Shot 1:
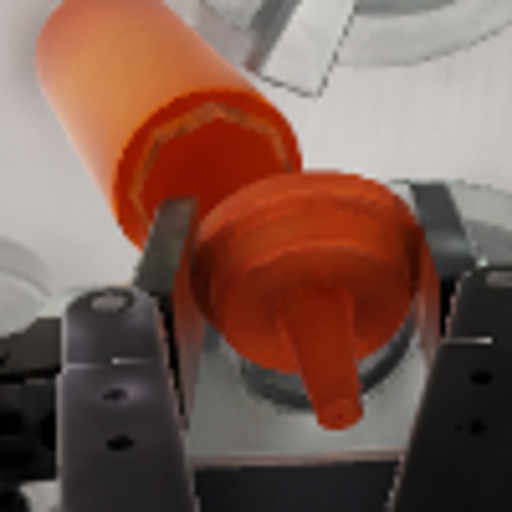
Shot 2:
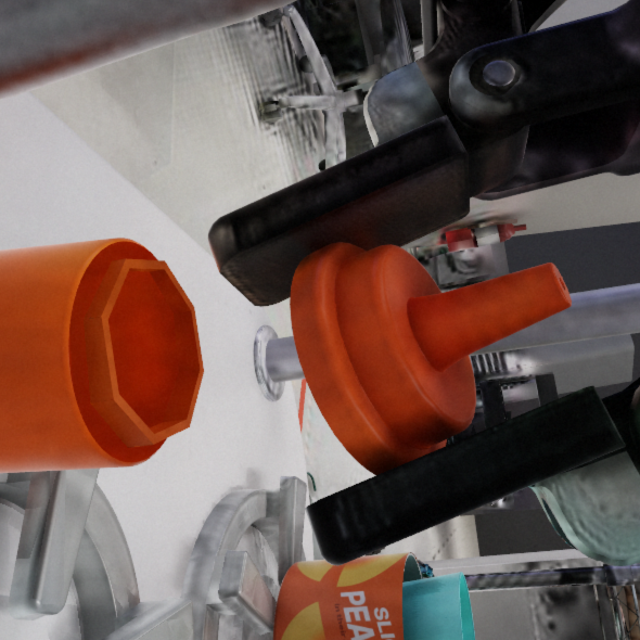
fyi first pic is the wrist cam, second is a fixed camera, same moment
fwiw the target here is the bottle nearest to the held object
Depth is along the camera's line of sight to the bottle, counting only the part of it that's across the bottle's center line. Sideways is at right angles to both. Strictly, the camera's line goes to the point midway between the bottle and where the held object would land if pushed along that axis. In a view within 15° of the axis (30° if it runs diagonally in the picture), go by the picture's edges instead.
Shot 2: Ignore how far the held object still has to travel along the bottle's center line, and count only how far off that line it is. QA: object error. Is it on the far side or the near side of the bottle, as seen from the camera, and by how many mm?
Far side, 1.0 mm

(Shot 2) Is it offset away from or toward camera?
Away

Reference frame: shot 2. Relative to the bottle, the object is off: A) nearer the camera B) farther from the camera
B

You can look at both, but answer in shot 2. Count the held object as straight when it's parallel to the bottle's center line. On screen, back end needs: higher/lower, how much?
Lower, 15.9°

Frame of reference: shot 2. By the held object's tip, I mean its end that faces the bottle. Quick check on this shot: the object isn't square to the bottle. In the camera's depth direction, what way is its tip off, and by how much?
Away from the camera, 13.6°

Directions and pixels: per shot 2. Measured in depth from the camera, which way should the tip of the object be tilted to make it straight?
Toward the camera

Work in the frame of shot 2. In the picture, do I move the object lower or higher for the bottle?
Move it higher in the picture.

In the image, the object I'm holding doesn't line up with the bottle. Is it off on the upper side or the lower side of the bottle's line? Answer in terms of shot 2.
lower

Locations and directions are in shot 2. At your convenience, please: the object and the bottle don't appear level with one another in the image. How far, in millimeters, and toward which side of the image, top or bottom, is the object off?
Toward the bottom, 6.6 mm
